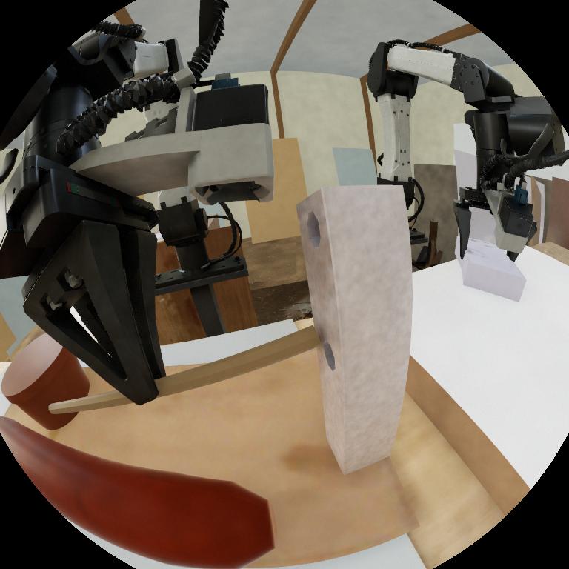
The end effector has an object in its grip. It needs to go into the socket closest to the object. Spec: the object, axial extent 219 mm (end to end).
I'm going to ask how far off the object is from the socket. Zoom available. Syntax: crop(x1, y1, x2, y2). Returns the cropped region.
crop(250, 280, 360, 390)
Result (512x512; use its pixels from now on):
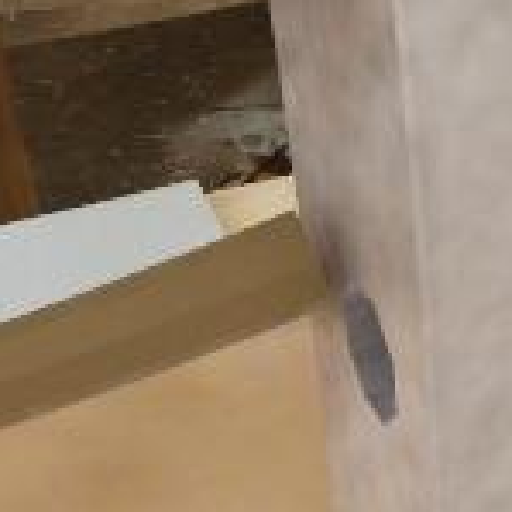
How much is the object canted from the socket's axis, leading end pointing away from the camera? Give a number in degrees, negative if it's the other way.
-10
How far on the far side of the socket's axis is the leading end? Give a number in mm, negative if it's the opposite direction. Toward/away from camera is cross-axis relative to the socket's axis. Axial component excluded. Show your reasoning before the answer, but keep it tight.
Leading end at (312, 257), socket at (369, 353)
Gap along the axis ≈ 1.9 mm
Pushed straight in, it lands at (332, 251)
Its miss has a component of 9.5 px further from the camera
Scale that way ≈ 2.91 px/mm
Offset = 9.5 / 2.91 = 3.3 mm
Final answer: 3.3
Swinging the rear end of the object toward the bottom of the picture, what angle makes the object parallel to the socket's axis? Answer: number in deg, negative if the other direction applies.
-8
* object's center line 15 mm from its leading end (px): (155, 319)
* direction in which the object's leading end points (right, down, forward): [0.93, -0.37, 0.01]
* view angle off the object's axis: 87°
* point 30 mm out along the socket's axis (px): (20, 438)
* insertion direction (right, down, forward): [0.97, -0.20, 0.14]
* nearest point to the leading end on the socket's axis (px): (348, 359)
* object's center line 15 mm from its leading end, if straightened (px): (147, 297)
